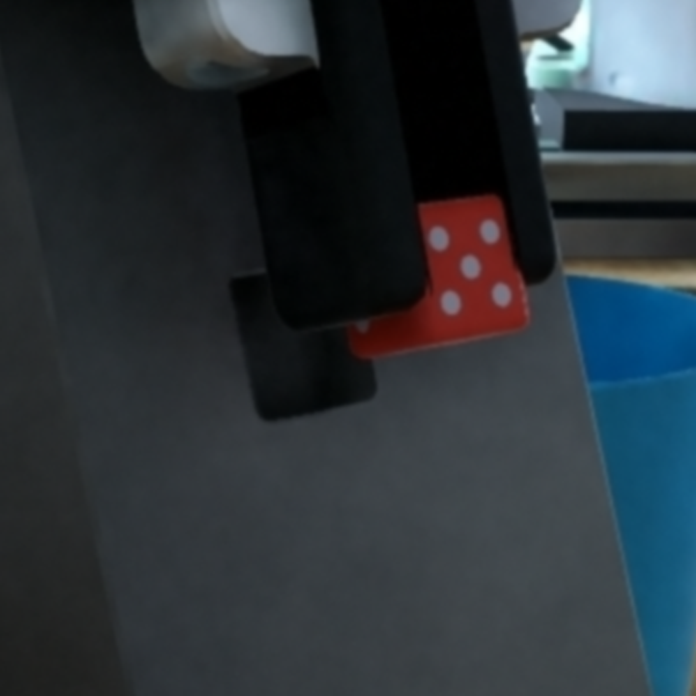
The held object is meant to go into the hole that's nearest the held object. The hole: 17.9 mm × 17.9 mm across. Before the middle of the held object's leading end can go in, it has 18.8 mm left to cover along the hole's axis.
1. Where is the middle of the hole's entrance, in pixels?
[304, 337]

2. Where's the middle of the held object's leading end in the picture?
[390, 286]

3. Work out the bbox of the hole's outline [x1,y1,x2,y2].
[226, 254, 380, 424]

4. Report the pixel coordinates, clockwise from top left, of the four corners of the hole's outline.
[226, 273], [349, 254], [380, 398], [258, 424]

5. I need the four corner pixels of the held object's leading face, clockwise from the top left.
[322, 227], [431, 213], [455, 343], [347, 362]

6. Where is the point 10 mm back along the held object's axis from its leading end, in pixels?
[442, 273]

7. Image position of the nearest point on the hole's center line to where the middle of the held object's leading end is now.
[398, 314]

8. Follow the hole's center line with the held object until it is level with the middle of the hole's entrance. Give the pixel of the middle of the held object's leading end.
[297, 311]

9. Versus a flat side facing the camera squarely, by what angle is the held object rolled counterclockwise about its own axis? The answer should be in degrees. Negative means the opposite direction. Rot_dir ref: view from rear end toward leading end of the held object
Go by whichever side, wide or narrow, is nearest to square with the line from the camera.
-4

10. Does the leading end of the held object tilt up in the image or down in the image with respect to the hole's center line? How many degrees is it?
1° up

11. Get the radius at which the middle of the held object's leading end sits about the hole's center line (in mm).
3
